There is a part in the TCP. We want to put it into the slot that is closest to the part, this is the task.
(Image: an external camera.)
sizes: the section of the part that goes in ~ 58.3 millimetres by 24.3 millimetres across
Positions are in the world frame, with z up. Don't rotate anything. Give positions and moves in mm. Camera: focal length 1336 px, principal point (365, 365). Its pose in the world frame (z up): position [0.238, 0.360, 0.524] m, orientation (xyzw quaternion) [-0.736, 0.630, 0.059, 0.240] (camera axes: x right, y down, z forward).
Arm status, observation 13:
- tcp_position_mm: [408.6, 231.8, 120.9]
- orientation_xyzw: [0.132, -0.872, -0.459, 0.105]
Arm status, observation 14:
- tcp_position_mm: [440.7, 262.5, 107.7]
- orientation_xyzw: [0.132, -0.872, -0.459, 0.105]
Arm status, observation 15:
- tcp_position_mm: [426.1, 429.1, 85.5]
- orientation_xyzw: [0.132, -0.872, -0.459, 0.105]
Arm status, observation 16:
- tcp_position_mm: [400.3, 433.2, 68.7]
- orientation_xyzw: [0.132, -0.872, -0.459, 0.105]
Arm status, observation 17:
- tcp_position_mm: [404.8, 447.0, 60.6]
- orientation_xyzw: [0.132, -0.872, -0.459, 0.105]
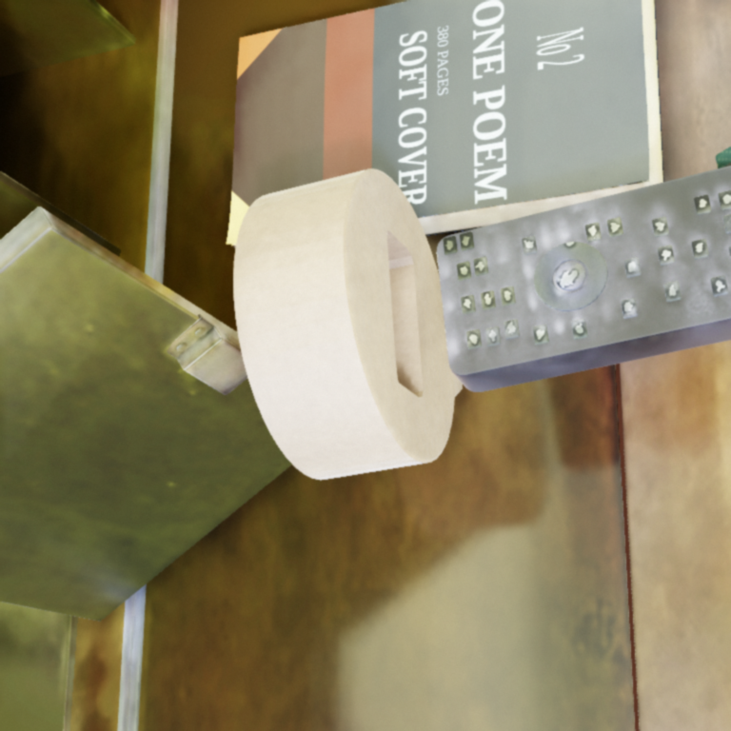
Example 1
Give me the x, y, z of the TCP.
[404.8, 447.0, 60.6]
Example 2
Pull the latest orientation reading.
[0.132, -0.872, -0.459, 0.105]
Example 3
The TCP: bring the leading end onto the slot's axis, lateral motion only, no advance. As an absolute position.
[410.9, 448.8, 56.6]
